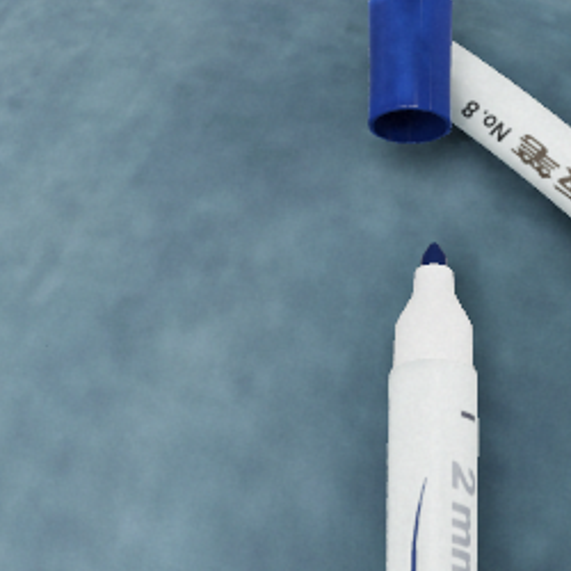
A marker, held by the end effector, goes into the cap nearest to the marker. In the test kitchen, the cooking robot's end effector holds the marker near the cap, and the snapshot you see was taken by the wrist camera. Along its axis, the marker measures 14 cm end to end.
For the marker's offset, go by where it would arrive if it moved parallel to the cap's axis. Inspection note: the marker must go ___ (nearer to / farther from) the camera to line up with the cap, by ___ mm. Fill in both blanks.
Nearer to, 2.1 mm

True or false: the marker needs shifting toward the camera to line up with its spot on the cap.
True

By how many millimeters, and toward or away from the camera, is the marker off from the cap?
2.1 mm away from the camera.

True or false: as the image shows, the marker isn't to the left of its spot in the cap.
True

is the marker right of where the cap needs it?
yes

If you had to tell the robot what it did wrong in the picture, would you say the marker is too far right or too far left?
I'd say it's too far right.

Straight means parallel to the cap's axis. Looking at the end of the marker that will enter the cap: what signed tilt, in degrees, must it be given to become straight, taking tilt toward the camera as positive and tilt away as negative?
10°

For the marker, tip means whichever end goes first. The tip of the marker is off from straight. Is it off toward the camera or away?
away

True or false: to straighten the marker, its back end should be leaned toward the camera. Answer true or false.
false
